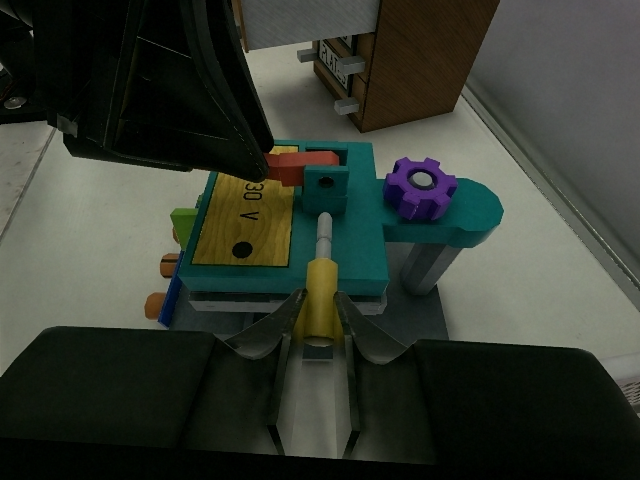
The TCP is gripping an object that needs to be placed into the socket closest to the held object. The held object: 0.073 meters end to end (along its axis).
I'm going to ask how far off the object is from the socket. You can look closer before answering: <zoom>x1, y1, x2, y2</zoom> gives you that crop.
<zoom>260, 140, 390, 270</zoom>
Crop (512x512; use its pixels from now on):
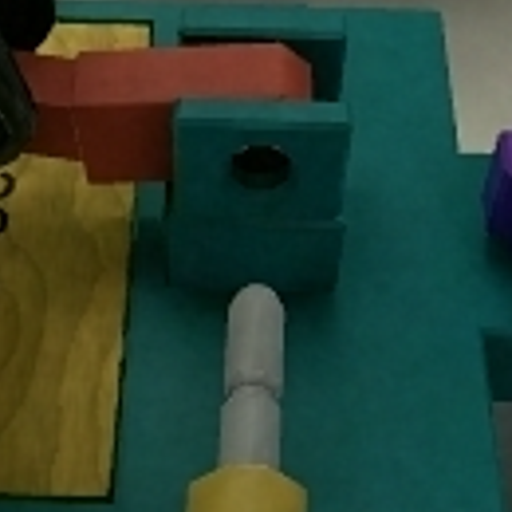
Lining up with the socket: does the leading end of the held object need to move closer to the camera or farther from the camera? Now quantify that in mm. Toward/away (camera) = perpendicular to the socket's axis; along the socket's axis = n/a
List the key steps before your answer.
Leading end at (257, 294), socket at (260, 174)
Gap along the axis ≈ 26.5 mm
Pushed straight in, it lands at (260, 165)
Its miss has a component of 9.2 px closer to the camera
Scale that way ≈ 4.47 px/mm
Offset = 9.2 / 4.47 = 2.1 mm
Answer: 2.1 mm farther
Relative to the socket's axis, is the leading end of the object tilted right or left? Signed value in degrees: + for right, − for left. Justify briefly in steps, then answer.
Leading end at (257, 294)
30 mm back along its center line: (248, 468)
If it were straight, that would be at (253, 470)
The difference has a component of 4.5 px left
At about 7.53 px/mm, that's 4.5 / 7.53 = 0.6 mm
Its tail end leans asin(0.6 / 30) = 1° that way, so its leading end points right
Answer: +1
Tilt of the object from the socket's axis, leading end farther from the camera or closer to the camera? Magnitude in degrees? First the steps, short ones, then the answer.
Leading end at (257, 294)
30 mm back along its center line: (248, 468)
If it were straight, that would be at (253, 470)
The difference has a component of 2.3 px closer to the camera
At about 3.81 px/mm, that's 2.3 / 3.81 = 0.6 mm
Its tail end leans asin(0.6 / 30) = 1° that way, so its leading end points farther from the camera
Answer: 1° farther
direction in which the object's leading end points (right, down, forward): [0.05, -0.82, 0.58]
